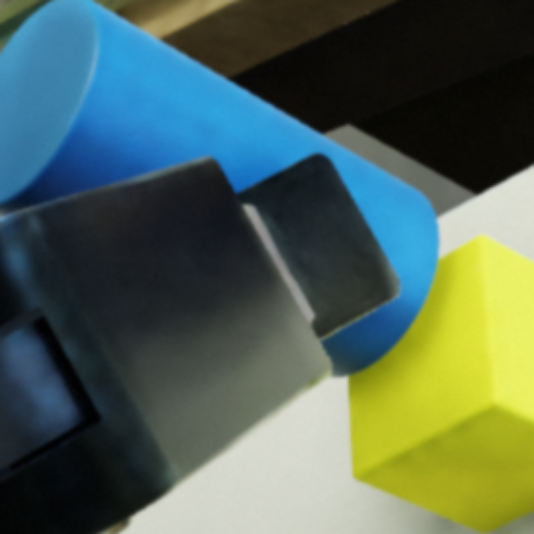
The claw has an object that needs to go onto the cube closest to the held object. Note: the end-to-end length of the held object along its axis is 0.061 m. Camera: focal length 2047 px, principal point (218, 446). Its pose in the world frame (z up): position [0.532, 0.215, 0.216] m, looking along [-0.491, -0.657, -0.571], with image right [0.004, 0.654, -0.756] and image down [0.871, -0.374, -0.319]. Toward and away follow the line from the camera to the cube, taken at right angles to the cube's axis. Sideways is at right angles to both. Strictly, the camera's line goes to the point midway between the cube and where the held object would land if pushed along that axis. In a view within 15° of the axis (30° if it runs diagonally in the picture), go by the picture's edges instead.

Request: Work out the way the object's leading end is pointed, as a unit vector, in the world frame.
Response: [0.02, 0.00, -1.00]
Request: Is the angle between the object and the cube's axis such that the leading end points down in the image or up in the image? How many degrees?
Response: down, 1.1 degrees
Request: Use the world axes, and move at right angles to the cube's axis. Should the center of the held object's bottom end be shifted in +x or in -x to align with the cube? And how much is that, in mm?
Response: +x, 14.1 mm
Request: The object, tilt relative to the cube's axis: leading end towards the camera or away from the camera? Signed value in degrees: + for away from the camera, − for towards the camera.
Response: -0.9
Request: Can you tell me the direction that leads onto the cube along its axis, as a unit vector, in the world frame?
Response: [0.00, 0.00, -1.00]
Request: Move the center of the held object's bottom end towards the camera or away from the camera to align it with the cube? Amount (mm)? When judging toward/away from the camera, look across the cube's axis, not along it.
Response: towards, 13.9 mm
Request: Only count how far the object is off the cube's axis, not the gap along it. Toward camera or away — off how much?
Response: 13.9 mm away from the camera.
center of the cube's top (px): (414, 355)
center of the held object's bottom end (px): (366, 282)
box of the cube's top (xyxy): [341, 228, 496, 480]
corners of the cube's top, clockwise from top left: (341, 313), (482, 228), (496, 403), (348, 480)
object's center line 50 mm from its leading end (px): (93, 135)
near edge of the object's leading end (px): (423, 309)
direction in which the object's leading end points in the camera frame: [0.76, 0.34, 0.56]
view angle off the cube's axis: 51.2 degrees
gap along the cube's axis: 3.0 mm
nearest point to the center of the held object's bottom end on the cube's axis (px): (399, 348)
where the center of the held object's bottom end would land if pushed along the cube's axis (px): (381, 289)
